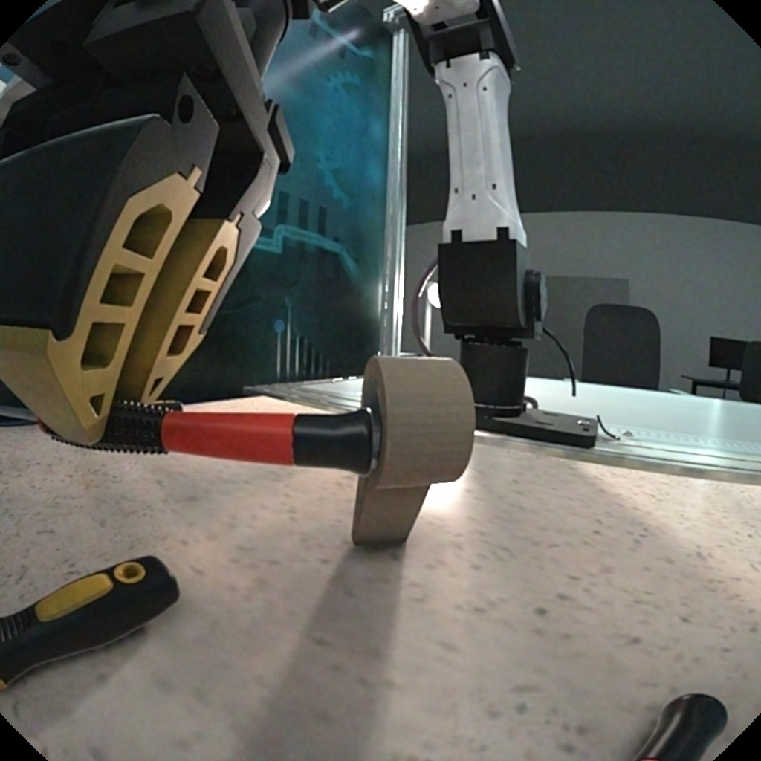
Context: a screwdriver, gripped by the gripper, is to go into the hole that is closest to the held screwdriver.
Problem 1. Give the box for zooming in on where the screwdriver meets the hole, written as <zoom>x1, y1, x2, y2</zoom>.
<zoom>150, 260, 450, 560</zoom>
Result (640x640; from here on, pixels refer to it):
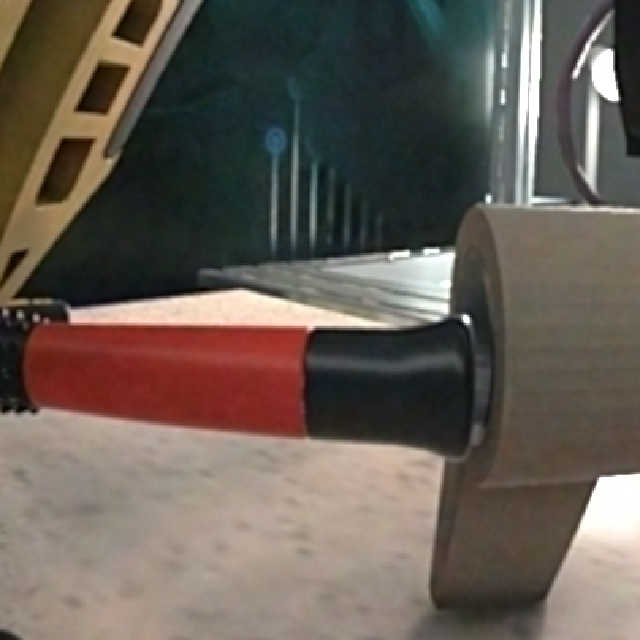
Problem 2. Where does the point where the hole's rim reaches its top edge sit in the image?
[470, 259]
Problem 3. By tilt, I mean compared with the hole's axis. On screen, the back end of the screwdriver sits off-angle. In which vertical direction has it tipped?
Up
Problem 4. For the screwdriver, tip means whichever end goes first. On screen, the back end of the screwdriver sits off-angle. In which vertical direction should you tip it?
Down
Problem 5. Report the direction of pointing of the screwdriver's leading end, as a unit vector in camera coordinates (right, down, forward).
[0.99, 0.04, 0.11]
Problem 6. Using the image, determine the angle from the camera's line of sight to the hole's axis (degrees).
78°
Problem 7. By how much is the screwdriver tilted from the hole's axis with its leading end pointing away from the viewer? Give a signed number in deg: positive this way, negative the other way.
-7
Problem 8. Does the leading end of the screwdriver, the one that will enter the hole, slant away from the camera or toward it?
toward
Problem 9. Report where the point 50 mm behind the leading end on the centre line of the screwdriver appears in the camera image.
[33, 364]
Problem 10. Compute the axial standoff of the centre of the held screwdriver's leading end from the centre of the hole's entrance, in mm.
0.8 mm
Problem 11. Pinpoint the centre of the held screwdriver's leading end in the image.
[473, 388]
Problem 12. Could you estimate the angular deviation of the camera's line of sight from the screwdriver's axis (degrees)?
85°
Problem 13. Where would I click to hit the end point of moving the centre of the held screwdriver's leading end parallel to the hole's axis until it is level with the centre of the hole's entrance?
[480, 388]
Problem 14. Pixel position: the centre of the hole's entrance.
[471, 345]
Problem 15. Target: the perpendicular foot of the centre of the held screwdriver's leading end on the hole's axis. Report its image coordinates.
[464, 345]
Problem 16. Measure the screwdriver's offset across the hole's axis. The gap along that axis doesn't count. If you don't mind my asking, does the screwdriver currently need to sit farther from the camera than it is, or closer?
farther
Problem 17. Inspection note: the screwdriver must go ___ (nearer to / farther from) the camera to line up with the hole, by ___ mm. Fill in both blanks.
Farther from, 4.4 mm
